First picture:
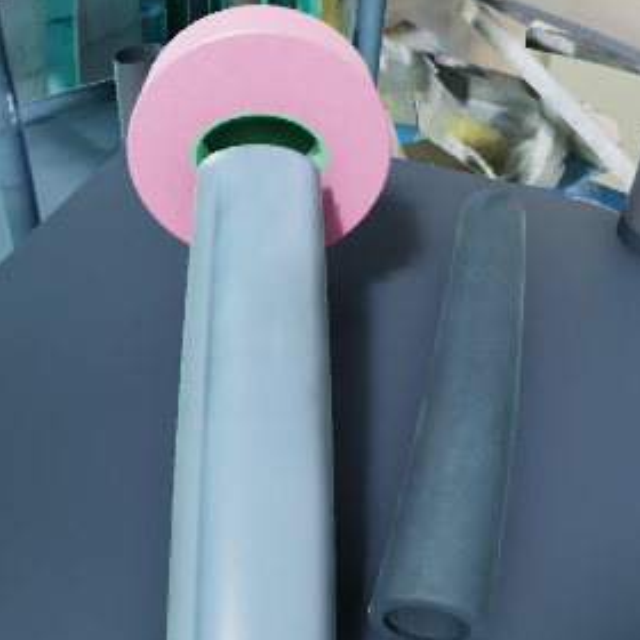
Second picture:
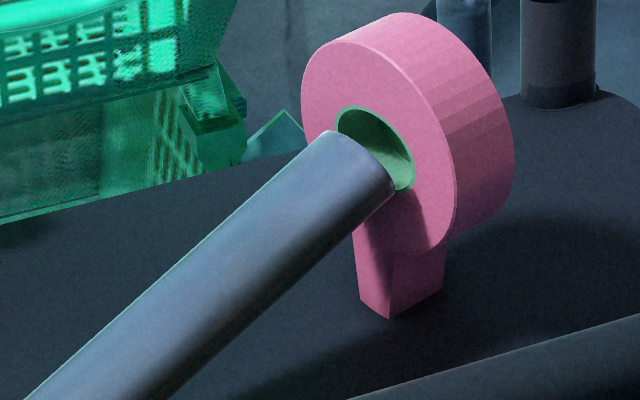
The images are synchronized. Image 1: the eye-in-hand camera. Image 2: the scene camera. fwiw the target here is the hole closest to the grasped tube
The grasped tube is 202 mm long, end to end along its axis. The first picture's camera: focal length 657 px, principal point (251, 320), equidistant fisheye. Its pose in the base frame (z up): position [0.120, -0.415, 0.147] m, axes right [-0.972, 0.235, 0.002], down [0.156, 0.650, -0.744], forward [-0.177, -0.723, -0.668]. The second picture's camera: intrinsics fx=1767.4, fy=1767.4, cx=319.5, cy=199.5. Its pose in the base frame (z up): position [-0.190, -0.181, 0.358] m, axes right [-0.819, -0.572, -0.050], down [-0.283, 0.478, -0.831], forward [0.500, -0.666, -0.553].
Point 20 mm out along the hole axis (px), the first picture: (259, 194)
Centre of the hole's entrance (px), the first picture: (259, 157)
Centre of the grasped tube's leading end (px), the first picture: (258, 175)
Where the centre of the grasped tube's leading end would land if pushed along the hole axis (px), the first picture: (258, 163)
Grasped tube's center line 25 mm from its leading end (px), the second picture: (302, 213)
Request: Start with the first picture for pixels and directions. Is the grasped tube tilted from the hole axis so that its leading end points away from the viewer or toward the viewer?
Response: Toward
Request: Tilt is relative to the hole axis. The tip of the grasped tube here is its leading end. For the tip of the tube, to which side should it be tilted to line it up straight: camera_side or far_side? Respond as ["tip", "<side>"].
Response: ["tip", "far_side"]
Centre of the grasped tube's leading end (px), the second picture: (359, 162)
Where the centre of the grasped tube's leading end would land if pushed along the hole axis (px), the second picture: (374, 154)
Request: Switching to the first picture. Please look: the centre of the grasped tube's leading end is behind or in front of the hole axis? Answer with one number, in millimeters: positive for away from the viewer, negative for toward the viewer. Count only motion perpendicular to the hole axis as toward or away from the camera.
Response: 1.9
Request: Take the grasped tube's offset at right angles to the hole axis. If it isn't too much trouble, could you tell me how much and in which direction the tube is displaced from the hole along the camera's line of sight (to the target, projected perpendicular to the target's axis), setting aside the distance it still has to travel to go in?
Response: 1.9 mm away from the camera
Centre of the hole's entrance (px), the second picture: (374, 149)
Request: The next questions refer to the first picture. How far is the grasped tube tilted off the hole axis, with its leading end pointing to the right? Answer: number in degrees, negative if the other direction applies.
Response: 0
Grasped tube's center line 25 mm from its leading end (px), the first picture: (257, 250)
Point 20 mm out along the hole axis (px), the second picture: (326, 174)
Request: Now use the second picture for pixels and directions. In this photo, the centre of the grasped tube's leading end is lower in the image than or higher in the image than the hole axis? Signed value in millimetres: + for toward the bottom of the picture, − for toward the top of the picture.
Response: 1.4
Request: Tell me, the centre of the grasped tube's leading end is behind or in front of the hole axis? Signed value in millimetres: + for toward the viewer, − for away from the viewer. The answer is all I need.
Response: -1.3
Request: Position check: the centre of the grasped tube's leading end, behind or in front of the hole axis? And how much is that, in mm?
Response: 1.3 mm behind
